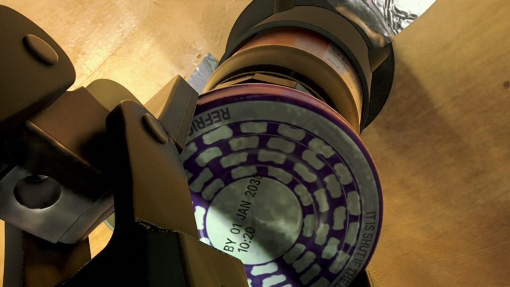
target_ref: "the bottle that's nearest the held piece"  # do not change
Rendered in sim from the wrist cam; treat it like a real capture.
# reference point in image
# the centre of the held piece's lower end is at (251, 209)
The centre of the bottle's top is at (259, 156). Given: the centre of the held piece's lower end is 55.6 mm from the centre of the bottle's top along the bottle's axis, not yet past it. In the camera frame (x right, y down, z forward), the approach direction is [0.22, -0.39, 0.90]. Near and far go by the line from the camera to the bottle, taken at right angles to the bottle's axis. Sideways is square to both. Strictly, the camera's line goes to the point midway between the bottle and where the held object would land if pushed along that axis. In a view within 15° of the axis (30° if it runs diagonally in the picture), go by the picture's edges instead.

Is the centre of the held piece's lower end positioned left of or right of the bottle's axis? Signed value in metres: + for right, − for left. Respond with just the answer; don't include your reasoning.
0.005
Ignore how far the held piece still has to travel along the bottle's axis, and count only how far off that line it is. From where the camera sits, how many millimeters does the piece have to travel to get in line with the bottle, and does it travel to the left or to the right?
5 mm, to the left
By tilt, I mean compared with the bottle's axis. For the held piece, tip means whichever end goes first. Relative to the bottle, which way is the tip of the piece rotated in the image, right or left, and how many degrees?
Left, 15.9 degrees
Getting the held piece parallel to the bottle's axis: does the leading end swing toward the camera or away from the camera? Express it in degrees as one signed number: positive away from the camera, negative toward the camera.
-12.9
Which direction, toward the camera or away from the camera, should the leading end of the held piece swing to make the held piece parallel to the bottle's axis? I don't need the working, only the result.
toward
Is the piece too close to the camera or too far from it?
Too close
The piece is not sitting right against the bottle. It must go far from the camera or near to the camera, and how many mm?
Far from the camera, by 14 mm.
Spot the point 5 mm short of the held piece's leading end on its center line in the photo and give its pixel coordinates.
(253, 218)
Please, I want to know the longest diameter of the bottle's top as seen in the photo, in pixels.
158 px
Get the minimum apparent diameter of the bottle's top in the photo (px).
141 px
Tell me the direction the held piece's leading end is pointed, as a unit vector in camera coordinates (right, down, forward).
[-0.12, -0.31, 0.94]
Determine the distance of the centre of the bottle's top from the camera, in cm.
18.5 cm
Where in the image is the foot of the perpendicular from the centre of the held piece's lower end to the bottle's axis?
(216, 238)
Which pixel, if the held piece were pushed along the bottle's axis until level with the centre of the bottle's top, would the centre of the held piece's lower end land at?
(286, 132)
